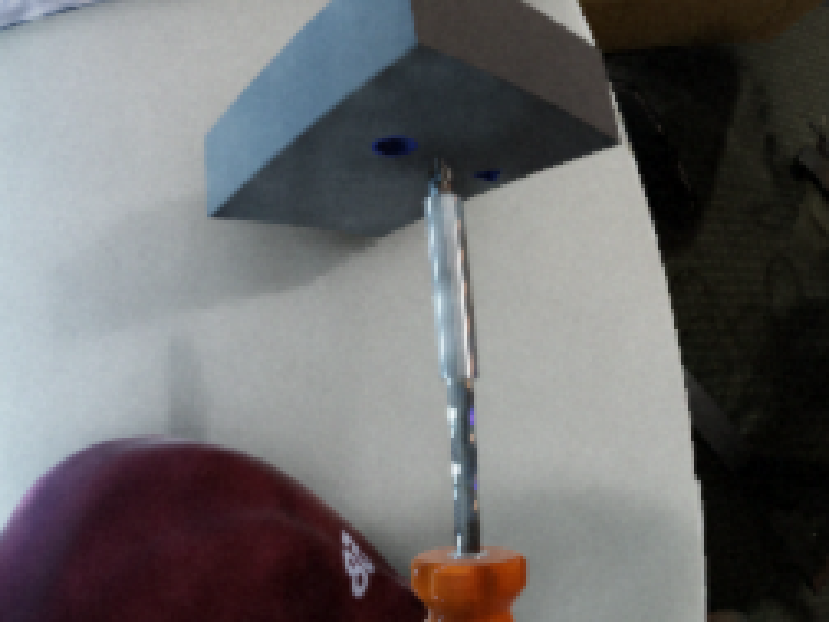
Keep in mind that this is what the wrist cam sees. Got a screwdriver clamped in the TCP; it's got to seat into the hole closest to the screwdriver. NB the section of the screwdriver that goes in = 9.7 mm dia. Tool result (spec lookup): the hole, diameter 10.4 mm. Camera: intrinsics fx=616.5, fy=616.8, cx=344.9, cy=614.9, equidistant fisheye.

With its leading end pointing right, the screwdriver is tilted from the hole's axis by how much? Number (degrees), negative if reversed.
-0.3
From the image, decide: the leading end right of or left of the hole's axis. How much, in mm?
10.7 mm right
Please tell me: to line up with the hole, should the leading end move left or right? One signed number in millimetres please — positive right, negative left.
-10.7
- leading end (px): (437, 158)
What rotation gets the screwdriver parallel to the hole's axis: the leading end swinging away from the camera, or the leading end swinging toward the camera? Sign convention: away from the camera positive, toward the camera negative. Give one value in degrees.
0.2
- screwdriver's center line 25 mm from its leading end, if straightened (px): (447, 244)
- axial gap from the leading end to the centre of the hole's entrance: 7.3 mm
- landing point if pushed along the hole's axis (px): (434, 135)
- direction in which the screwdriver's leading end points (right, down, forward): [-0.08, -0.96, -0.28]
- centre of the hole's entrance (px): (394, 146)
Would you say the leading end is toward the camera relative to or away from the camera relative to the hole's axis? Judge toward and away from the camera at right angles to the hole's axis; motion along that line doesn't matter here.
toward
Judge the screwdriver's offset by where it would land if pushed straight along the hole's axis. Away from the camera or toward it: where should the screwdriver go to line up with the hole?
Away from it
